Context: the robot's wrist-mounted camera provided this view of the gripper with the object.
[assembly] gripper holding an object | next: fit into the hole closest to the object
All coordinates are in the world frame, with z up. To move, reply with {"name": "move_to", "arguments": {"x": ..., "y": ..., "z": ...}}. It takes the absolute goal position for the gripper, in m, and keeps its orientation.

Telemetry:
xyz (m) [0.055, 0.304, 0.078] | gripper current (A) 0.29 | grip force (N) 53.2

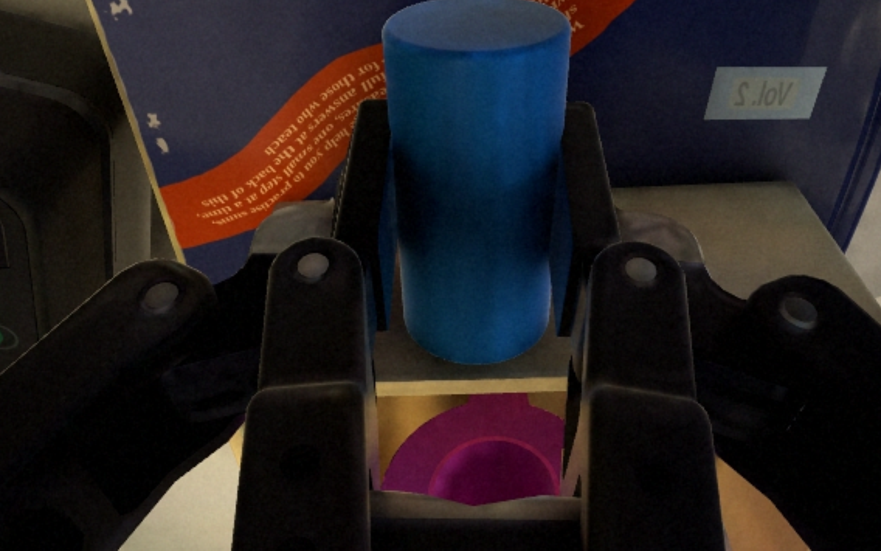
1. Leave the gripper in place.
{"name": "move_to", "arguments": {"x": 0.055, "y": 0.304, "z": 0.078}}
